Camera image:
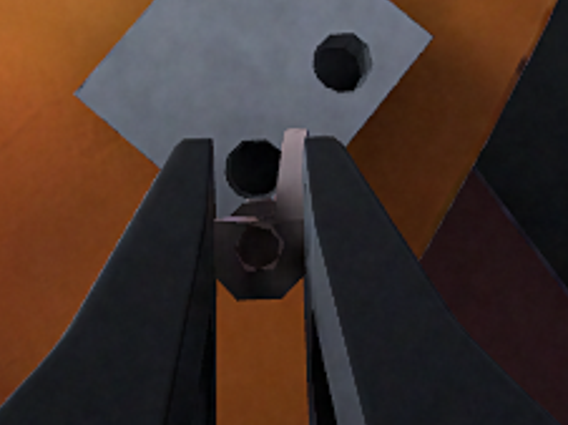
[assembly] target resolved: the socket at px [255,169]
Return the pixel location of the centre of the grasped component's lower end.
[259, 224]
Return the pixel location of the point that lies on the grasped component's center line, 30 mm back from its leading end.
[259, 234]
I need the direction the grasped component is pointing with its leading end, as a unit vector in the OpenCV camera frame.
[-0.03, 0.23, 0.97]
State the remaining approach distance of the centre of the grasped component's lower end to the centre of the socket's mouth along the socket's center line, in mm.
Hard to tell when looking along the axis: about 0 to 8 mm. A side view would settle it.
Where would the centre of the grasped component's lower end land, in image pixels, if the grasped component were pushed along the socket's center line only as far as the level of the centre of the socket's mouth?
[259, 222]
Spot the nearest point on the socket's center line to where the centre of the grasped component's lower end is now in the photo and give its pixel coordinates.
[255, 169]
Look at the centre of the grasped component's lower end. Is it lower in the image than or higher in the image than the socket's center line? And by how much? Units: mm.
lower, 6 mm
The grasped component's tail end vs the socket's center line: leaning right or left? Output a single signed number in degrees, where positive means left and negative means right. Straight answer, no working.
-1
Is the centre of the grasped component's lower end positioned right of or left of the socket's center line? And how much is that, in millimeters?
right, 1 mm
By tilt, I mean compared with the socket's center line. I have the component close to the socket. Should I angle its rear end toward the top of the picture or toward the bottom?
Bottom
